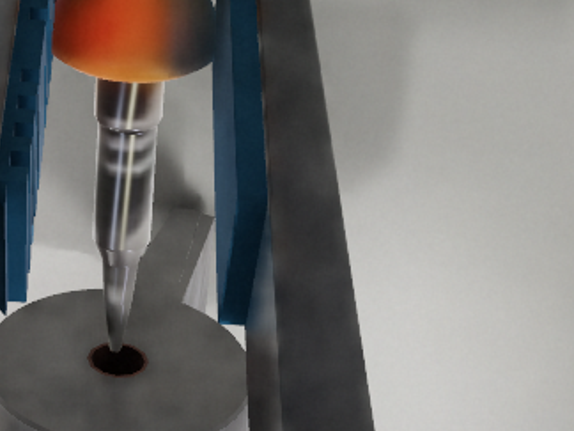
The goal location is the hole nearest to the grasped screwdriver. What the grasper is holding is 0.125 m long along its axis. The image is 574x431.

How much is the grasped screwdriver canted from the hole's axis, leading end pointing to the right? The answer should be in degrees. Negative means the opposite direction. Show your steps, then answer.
Leading end at (115, 348)
30 mm back along its center line: (125, 154)
If it were straight, that would be at (129, 156)
The difference has a component of 4.0 px to the left
At about 7.38 px/mm, that's 4.0 / 7.38 = 0.5 mm
Its rear end leans asin(0.5 / 30) = 1° that way, so its leading end points to the right
Answer: 1
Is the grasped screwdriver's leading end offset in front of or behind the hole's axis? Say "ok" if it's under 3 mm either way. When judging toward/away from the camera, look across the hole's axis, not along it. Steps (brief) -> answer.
Leading end at (115, 348), hole at (117, 359)
Gap along the axis ≈ 0.6 mm
Pushed straight in, it lands at (115, 352)
Its miss has a component of 7.1 px away from the viewer
Scale that way ≈ 4.07 px/mm
Offset = 7.1 / 4.07 = 1.7 mm
Answer: ok
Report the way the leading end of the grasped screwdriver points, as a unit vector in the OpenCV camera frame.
[-0.04, 0.96, 0.28]
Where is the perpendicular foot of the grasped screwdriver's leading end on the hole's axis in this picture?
(118, 356)
